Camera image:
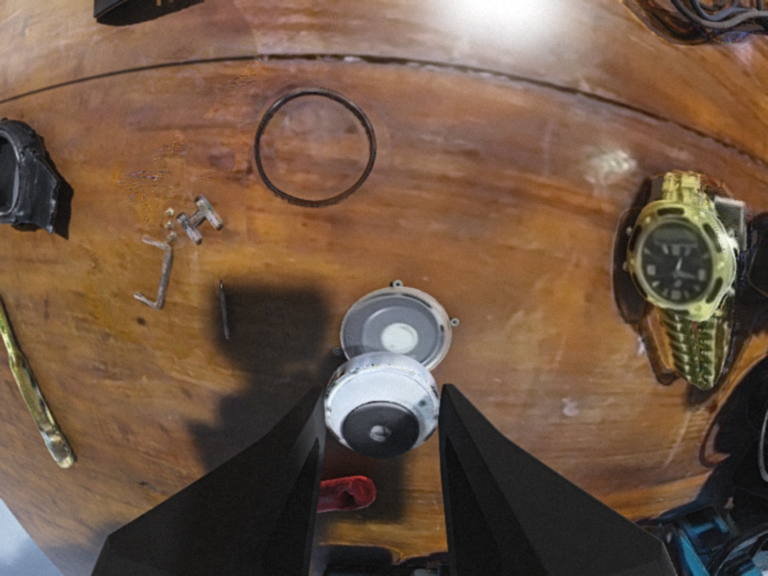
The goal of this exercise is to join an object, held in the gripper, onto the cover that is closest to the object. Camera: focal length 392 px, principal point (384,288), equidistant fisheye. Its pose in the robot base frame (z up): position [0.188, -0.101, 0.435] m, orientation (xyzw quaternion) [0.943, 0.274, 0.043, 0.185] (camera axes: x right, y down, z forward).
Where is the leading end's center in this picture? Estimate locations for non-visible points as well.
(382,400)
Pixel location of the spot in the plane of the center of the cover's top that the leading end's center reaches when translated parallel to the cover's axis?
(384,347)
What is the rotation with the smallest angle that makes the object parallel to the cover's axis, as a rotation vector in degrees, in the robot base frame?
[2, 0, 0]
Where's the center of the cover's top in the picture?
(398,341)
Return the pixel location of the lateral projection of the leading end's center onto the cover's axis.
(399,394)
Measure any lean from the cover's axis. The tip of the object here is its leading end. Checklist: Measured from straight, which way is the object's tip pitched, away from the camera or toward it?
The tip is pitched 2° away from the camera.
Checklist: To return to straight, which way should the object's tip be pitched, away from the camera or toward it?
The tip should be pitched 2° toward the camera.
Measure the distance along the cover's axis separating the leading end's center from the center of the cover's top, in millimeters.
33 mm
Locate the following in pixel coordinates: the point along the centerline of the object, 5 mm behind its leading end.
(382,410)
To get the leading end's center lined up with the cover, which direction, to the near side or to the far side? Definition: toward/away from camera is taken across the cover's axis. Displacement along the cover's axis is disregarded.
near side
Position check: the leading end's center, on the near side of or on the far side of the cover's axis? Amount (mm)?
far side, 3 mm
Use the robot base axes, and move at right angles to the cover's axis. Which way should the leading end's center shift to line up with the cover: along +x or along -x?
+x
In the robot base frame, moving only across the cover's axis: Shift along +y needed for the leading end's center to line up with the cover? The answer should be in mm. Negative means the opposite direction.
5
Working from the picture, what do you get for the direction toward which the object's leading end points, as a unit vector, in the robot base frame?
[0.01, -0.04, -1.00]
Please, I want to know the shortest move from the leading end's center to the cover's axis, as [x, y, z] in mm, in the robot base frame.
[3.2, 5.1, 0.0]
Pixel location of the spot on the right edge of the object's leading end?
(438,399)
